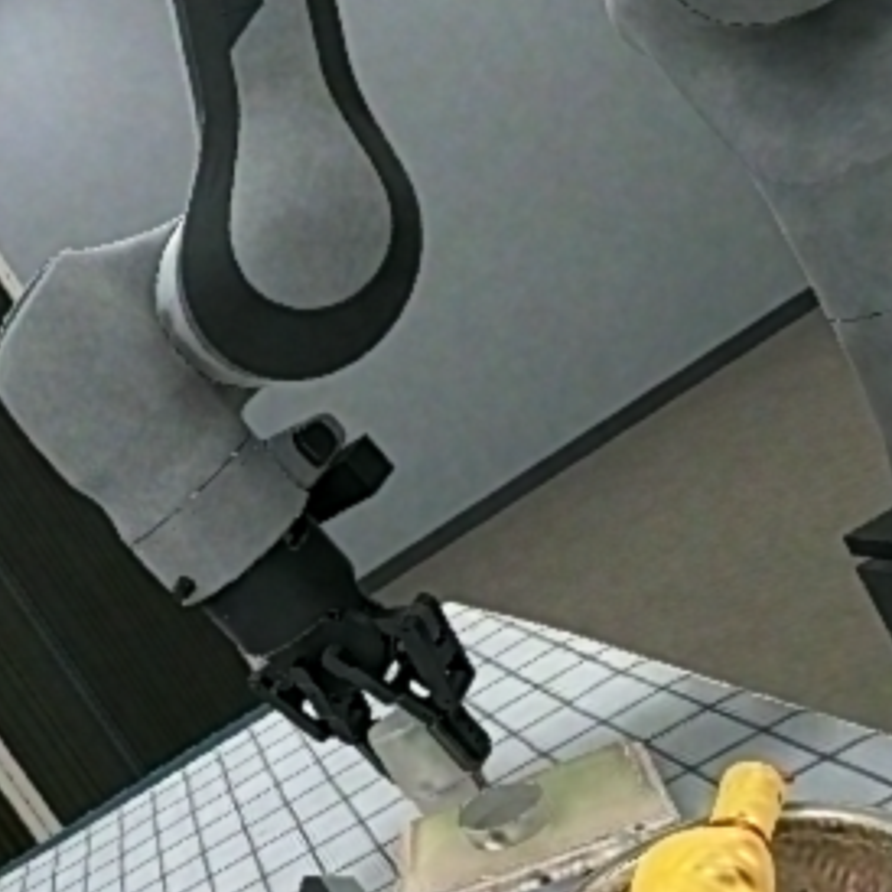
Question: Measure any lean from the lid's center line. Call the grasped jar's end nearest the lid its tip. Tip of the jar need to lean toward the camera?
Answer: No
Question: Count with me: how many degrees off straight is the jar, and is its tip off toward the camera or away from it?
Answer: 6 degrees, toward the camera.
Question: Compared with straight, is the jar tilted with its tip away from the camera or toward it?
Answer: It's tilted with its tip toward the camera.
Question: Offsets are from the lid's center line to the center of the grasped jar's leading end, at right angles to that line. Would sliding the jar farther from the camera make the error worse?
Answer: Yes
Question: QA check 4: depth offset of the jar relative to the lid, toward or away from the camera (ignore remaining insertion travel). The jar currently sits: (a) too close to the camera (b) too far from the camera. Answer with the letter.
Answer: b
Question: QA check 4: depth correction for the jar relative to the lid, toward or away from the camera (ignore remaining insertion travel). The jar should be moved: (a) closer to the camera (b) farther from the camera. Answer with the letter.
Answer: a
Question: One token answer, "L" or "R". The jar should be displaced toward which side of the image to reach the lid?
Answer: R
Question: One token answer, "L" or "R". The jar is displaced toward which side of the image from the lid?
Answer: L
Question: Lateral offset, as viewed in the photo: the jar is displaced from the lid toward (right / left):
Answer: Left
